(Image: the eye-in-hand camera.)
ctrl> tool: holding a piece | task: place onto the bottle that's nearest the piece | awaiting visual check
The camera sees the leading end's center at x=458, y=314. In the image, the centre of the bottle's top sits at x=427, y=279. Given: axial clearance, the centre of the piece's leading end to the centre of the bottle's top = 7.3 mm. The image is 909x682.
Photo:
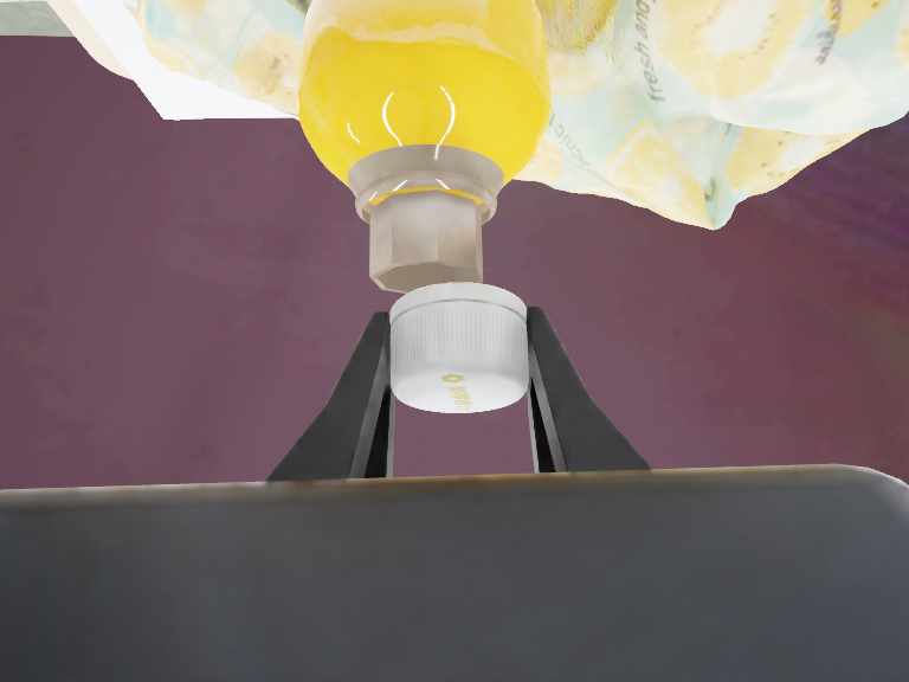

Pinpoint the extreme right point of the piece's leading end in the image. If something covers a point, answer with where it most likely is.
x=526, y=313
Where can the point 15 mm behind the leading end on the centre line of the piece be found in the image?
x=459, y=375
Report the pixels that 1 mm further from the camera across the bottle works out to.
1.4
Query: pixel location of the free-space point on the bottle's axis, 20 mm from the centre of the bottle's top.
x=428, y=366
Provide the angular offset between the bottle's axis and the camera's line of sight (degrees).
72.3 degrees
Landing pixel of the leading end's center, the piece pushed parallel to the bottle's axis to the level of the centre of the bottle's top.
x=458, y=283
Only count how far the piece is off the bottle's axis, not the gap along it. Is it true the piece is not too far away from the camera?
No
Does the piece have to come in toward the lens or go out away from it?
in
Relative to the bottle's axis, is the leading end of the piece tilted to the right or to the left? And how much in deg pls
Right, 0.6 degrees
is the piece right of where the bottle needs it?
yes
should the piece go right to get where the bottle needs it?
no
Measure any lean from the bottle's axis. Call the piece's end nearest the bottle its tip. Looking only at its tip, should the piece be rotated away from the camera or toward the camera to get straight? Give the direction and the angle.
Toward the camera, 10.9°
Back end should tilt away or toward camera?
away
